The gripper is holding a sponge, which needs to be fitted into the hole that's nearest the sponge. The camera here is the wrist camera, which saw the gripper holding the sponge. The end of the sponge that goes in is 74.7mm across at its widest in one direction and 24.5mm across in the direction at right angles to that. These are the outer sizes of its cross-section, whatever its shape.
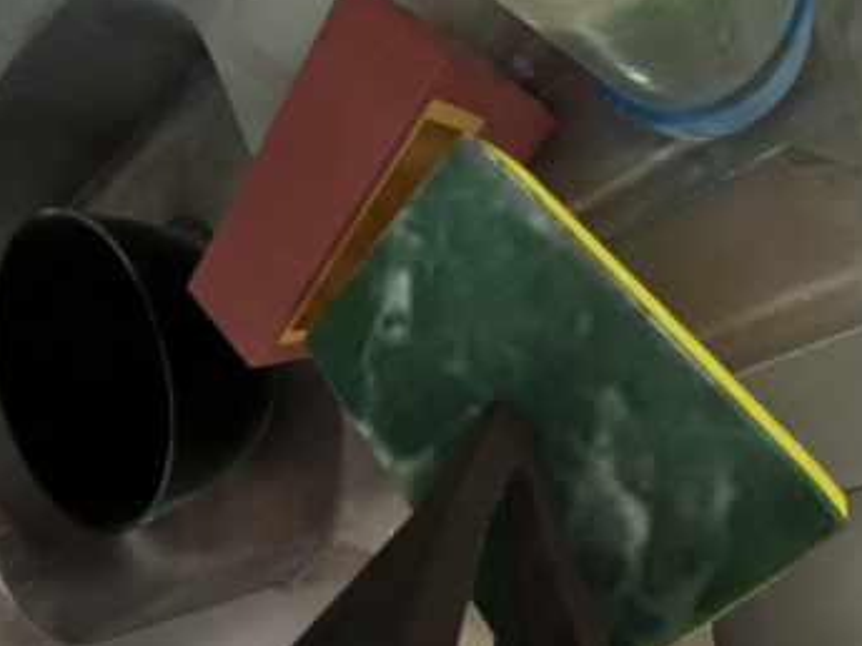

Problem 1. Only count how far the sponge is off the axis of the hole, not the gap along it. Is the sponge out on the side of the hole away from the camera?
No

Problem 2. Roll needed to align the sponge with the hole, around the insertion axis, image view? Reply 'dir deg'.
ccw 3.9

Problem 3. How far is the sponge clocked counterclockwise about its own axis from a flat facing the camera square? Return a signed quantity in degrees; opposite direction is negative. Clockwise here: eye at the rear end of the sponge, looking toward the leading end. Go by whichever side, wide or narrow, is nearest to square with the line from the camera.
22.3

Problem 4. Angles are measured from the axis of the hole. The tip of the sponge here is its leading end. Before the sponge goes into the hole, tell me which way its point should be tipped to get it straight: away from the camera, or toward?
Toward

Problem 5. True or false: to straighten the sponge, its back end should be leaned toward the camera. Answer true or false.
false
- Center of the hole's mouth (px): [378, 236]
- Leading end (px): [400, 248]
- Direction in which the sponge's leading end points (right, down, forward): [-0.58, -0.73, 0.37]
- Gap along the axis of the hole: 11.8 mm
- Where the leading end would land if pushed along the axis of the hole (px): [373, 220]
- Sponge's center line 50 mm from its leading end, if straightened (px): [524, 377]
